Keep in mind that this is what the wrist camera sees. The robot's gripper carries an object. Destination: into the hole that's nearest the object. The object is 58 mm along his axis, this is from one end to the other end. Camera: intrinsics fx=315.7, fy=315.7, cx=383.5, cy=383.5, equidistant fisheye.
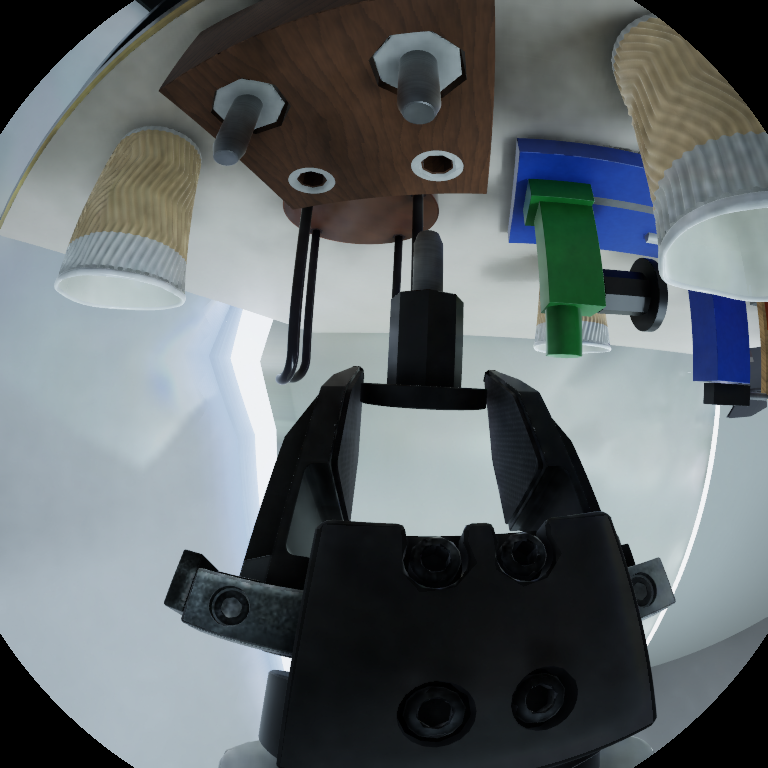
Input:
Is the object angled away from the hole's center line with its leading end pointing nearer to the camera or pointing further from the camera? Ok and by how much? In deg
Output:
further, 1°
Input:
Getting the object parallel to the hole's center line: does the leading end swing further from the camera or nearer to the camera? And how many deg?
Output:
nearer, 1°
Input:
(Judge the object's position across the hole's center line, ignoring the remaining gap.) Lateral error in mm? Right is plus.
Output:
-3.5 mm
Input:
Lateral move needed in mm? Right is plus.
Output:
3.5 mm
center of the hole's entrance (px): [437, 166]
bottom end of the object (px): [428, 234]
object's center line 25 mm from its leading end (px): [427, 302]
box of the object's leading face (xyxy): [416, 228, 440, 239]
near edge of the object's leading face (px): [428, 228]
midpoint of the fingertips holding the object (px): [421, 378]
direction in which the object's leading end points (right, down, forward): [0.05, -1.00, 0.00]
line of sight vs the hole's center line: 51°
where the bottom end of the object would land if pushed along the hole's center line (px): [428, 165]
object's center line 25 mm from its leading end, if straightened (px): [427, 302]
